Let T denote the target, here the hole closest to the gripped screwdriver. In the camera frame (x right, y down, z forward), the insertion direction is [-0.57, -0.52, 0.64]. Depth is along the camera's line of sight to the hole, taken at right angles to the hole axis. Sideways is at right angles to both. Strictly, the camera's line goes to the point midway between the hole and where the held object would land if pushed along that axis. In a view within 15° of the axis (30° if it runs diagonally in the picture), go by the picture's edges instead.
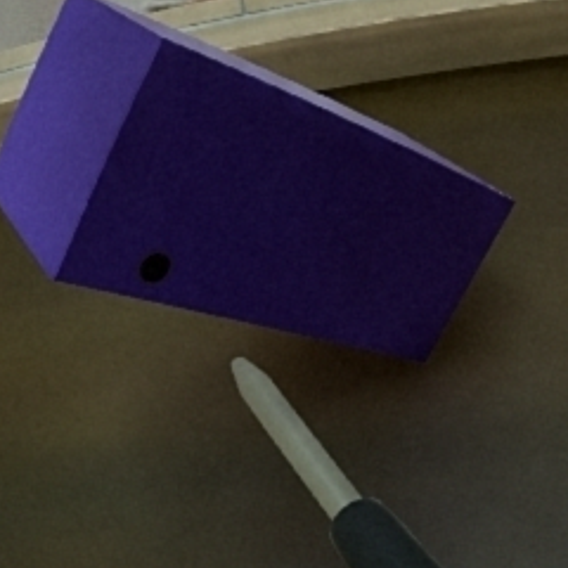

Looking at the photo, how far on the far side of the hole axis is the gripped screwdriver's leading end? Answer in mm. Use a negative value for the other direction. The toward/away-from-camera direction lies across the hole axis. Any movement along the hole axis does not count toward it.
2.1
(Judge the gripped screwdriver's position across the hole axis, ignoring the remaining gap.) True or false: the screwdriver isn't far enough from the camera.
False
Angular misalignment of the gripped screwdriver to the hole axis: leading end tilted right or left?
Right
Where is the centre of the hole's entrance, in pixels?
(155, 268)
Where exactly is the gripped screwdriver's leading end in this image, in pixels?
(238, 363)
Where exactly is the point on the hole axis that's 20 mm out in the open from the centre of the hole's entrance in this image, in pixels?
(208, 325)
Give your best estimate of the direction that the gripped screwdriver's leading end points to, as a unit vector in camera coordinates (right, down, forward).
[-0.50, -0.56, 0.66]
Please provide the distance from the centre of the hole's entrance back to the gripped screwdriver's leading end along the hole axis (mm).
28.4
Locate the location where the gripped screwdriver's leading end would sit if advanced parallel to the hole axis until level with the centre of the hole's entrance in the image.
(159, 277)
